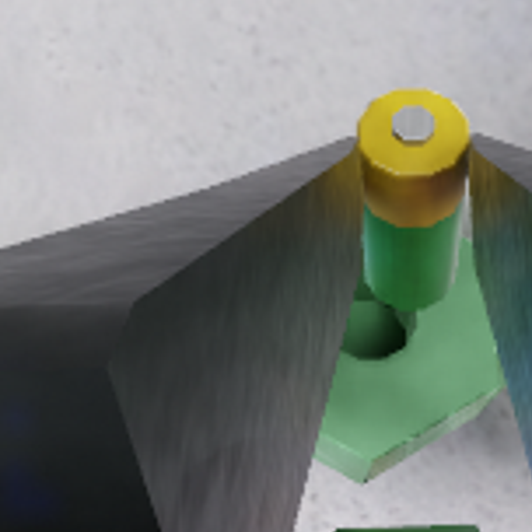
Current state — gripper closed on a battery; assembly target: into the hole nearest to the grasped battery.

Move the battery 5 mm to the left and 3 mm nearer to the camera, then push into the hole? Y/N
No. Swing the battery's rear end 8° to the right and 2° nearer to the camera, pivoting on its leading end. Then make that move, and push it straight in.
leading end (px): (410, 272)
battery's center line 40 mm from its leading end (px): (412, 147)
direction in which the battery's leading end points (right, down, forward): [-0.05, 0.45, 0.89]
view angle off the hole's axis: 21°
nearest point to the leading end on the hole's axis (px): (378, 279)
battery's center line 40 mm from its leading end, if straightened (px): (445, 165)
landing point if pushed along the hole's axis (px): (398, 307)
